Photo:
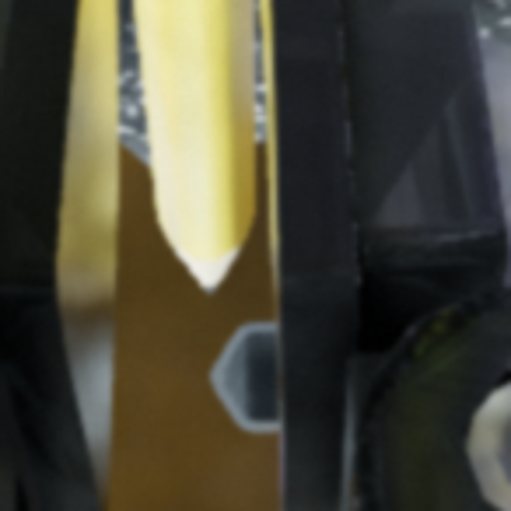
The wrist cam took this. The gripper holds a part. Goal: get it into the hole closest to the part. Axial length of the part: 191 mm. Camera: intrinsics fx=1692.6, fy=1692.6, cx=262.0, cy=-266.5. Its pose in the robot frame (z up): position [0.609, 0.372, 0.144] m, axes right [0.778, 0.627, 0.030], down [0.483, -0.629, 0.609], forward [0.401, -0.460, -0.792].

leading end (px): (211, 291)
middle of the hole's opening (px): (276, 375)
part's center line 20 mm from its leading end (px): (205, 191)
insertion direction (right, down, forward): [0.02, 0.79, 0.61]
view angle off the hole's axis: 32°
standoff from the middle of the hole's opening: 5.9 mm
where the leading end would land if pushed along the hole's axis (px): (213, 331)
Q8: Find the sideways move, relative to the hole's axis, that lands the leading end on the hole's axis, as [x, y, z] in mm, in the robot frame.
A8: [4.0, 3.3, 4.3]
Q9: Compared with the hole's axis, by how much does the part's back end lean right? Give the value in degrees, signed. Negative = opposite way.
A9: 0
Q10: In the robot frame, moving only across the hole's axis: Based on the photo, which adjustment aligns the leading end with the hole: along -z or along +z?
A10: +z
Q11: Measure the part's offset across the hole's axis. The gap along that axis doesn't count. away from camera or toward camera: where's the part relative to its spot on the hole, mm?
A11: away from camera, 4.4 mm
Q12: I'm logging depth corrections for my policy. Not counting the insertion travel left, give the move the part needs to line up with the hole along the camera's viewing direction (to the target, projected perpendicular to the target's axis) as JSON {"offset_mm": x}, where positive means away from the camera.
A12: {"offset_mm": -4.4}
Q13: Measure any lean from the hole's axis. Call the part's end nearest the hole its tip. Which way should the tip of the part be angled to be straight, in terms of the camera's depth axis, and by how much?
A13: Toward the camera, 14°
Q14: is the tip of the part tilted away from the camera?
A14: yes
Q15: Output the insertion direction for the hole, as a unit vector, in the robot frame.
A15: [0.64, -0.77, 0.00]
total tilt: 14°
